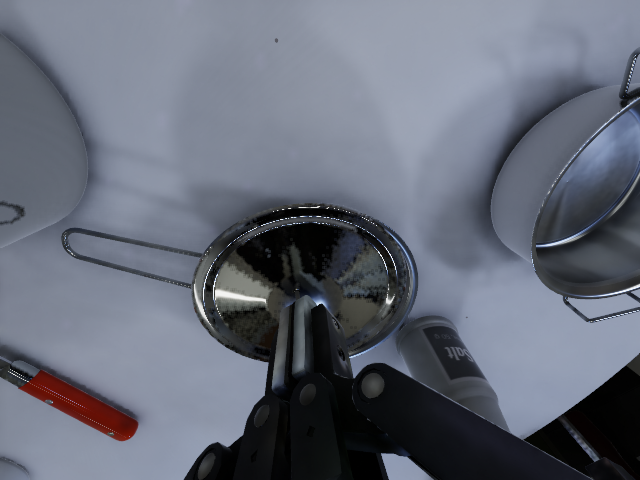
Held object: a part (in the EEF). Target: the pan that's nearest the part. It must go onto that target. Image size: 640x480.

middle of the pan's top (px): (322, 299)
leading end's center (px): (311, 295)
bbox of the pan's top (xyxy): [223, 208, 418, 363]
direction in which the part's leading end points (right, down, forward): [-0.14, -0.52, 0.84]
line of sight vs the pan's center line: 41°
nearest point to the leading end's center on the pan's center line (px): (324, 307)
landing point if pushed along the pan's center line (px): (310, 287)

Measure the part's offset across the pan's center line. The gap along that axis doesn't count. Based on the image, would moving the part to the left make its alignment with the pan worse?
Yes

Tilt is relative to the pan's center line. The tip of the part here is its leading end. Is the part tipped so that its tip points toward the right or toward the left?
Its tip points toward the left.

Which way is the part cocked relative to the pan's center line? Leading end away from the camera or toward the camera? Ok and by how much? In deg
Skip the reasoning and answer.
toward, 5°

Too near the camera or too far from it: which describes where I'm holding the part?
Too near the camera.
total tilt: 6°
